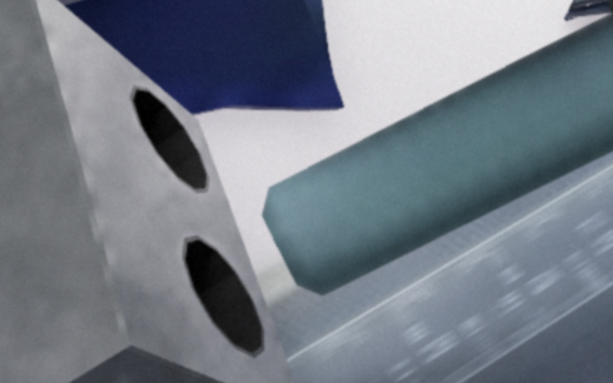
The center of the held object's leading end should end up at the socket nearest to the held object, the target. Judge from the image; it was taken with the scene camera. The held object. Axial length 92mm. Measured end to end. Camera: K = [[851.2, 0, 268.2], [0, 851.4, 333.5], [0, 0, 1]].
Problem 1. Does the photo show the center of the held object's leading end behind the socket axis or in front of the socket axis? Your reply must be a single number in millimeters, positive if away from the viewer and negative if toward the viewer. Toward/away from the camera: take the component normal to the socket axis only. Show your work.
Leading end at (278, 250), socket at (225, 295)
Gap along the axis ≈ 12.0 mm
Pushed straight in, it lands at (213, 290)
Its miss has a component of 7.0 px toward the viewer
Scale that way ≈ 2.31 px/mm
Offset = 7.0 / 2.31 = 3.0 mm
Final answer: -3.0
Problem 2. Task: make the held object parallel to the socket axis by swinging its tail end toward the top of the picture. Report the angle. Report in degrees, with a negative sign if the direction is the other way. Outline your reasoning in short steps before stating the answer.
Leading end at (278, 250)
30 mm back along its center line: (465, 158)
If it were straight, that would be at (461, 138)
The difference has a component of 18.9 px toward the bottom of the picture
At about 7.18 px/mm, that's 18.9 / 7.18 = 2.6 mm
Its tail end leans asin(2.6 / 30) = 5° that way, so its leading end points toward the top of the picture
Final answer: 5
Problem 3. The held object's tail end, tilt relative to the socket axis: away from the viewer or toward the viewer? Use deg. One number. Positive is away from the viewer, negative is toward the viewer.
15
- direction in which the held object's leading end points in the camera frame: [-0.90, 0.44, 0.07]
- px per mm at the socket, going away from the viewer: 2.3
